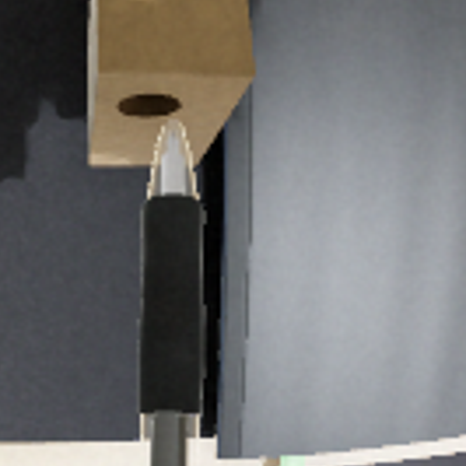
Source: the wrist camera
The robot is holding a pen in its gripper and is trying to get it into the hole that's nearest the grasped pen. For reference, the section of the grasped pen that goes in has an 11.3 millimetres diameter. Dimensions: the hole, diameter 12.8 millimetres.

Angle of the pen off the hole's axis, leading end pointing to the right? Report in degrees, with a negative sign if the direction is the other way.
2

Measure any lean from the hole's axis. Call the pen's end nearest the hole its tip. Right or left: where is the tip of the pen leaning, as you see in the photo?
right

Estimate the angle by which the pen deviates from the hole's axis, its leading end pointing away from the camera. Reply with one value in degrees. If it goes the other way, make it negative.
10

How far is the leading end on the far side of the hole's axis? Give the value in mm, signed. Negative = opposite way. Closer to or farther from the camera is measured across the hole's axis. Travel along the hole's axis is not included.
-2.5
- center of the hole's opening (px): (149, 106)
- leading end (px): (172, 124)
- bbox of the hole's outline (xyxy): [116, 93, 181, 117]
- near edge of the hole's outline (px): (147, 93)
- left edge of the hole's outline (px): (116, 107)
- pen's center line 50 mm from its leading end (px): (171, 385)
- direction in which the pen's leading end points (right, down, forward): [0.03, -0.97, 0.25]
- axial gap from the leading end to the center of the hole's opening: 5.1 mm
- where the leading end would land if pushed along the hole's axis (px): (171, 100)
